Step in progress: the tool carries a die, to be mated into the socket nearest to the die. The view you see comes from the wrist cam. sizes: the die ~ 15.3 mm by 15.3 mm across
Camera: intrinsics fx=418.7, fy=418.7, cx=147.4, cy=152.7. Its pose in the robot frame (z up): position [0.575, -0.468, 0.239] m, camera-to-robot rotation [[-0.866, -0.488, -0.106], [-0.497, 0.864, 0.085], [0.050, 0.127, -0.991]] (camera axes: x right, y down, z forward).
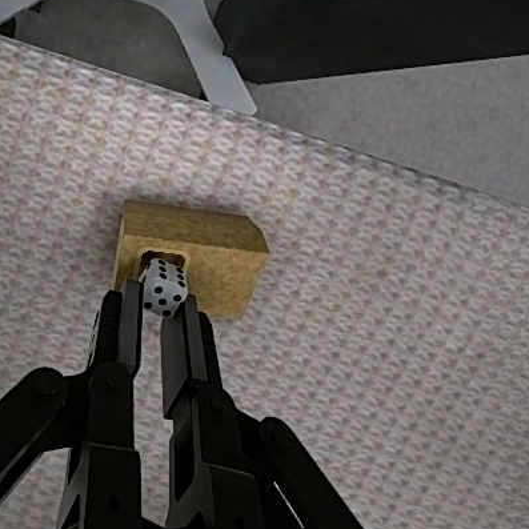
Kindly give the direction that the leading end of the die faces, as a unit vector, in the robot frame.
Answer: [0.10, -0.24, -0.97]
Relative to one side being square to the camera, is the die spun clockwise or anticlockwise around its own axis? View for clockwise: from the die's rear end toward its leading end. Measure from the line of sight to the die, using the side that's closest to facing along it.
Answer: clockwise
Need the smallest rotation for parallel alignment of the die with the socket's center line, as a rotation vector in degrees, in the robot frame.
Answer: [-7, -3, 0]
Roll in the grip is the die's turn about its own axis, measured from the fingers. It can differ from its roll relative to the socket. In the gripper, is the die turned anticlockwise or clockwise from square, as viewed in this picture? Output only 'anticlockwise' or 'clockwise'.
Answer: clockwise
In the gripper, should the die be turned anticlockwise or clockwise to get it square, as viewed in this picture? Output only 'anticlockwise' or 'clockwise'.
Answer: anticlockwise
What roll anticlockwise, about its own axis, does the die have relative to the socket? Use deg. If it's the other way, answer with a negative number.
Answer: -19.2
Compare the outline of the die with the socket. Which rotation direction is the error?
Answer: Clockwise
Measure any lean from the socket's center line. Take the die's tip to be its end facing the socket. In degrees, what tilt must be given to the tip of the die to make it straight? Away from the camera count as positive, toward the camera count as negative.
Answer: -7.7°
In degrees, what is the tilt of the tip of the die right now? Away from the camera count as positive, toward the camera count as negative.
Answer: +7.7°
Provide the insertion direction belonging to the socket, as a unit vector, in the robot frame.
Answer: [0.15, -0.35, -0.92]
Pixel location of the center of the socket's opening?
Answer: (161,268)
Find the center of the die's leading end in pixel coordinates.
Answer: (160,274)
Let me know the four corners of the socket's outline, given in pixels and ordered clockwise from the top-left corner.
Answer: (143,249), (186,255), (177,286), (136,281)
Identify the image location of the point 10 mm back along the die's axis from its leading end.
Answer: (161,291)
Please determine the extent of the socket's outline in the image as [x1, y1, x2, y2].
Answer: [136, 249, 186, 286]
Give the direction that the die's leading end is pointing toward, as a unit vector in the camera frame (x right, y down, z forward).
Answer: [-0.02, -0.38, 0.93]
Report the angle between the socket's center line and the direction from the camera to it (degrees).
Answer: 45.4
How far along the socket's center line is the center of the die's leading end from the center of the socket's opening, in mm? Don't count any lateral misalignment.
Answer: 3.1 mm
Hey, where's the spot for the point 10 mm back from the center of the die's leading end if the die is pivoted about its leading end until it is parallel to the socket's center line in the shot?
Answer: (161,294)
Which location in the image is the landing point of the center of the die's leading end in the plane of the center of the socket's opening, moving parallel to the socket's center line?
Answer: (160,268)
